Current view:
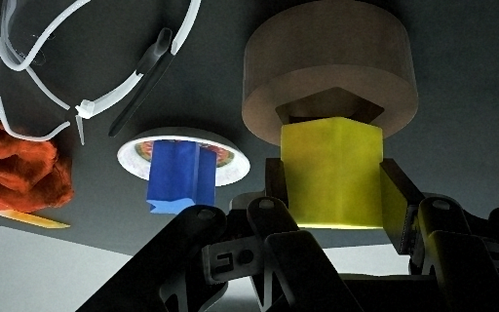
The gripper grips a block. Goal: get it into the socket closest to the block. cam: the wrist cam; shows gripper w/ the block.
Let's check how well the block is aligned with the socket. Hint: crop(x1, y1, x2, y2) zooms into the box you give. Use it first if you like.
crop(250, 70, 470, 290)
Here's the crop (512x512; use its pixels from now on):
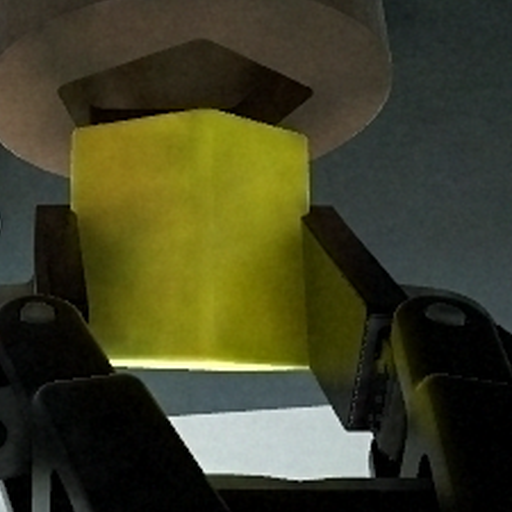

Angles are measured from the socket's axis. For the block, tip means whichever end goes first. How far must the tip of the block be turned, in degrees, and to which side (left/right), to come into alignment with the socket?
3 degrees, left

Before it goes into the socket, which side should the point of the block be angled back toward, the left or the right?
It should be angled back toward the left.

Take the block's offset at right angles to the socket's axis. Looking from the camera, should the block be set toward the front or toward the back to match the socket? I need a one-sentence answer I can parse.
It should be set toward the back.

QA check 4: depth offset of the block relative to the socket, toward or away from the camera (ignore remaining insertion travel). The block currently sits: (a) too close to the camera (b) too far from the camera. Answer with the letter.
a

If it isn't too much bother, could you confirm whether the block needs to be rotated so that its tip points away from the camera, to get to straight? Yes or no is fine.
Yes

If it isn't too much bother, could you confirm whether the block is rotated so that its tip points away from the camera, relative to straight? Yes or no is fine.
No

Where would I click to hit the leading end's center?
x=183, y=141

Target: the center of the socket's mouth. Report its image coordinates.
x=178, y=109

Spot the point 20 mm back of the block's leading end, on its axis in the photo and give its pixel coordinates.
x=183, y=252

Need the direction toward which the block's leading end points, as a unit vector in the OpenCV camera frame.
[0.04, -0.98, 0.20]

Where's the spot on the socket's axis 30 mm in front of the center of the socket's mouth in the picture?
x=187, y=263

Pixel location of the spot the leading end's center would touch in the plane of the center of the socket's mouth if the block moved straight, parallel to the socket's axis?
x=181, y=103

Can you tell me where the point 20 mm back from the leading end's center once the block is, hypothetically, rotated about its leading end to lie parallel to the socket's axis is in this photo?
x=189, y=246
